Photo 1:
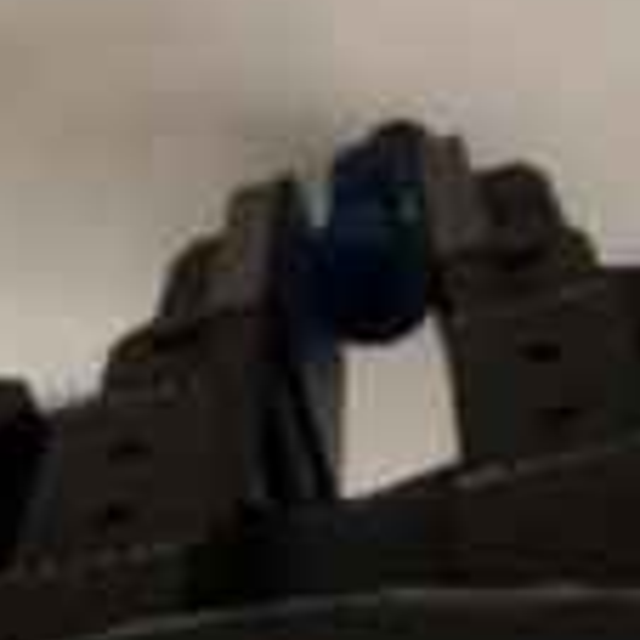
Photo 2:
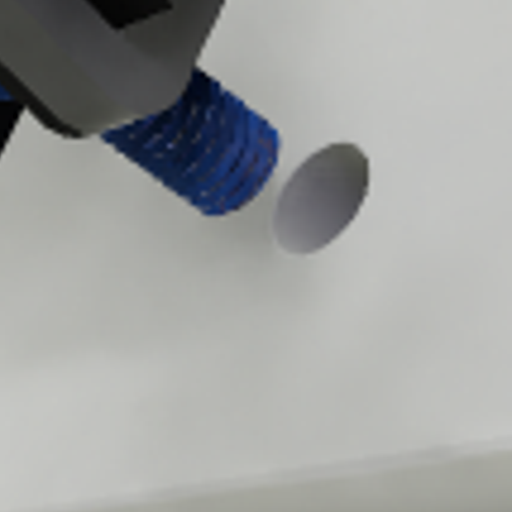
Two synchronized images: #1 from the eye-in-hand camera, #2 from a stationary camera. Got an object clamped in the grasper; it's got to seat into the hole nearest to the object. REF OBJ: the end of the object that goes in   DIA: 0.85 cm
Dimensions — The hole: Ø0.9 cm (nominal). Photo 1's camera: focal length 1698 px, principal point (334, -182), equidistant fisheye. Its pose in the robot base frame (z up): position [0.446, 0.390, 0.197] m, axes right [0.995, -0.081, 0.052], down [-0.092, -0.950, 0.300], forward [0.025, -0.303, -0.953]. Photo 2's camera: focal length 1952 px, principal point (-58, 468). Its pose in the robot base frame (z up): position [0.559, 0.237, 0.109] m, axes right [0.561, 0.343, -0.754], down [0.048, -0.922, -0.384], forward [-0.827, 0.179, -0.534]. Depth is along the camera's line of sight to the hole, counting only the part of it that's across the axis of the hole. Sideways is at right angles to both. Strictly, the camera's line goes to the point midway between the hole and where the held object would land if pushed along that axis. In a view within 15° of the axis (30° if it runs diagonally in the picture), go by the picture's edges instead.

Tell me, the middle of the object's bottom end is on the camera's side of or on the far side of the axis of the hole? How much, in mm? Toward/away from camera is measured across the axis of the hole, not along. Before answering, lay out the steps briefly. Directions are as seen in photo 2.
Photo 2: leading end at (240, 171), hole at (318, 198)
Photo 1: leading end at (365, 174), hole at (399, 155)
Let g be the gap along the axis, d the offset away from photo 2's camera, and s the offset downward in photo 2
s ≈ 1.6 mm
In photo 2 it looks 5.8 mm out along the axis: 0.79 g + 0.61 d = 5.8
In photo 1 it looks -4.2 mm across the axis (right is positive): -0.85 d - 0.53 s = -4.2
Solving: g = 4.3 mm, d = 3.9 mm
=> 3.9 mm to the far side
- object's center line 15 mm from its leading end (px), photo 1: (369, 237)
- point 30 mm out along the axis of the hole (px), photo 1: (423, 293)
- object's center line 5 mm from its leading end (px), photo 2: (193, 137)
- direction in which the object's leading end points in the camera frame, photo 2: [0.76, 0.42, 0.50]
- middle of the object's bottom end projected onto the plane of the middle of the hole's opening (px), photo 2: (278, 198)
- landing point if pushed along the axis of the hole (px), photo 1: (363, 156)
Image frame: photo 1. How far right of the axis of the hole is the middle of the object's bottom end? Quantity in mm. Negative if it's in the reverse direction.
-4.2
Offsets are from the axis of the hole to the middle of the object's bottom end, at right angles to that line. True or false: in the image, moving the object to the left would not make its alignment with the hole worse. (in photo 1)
False
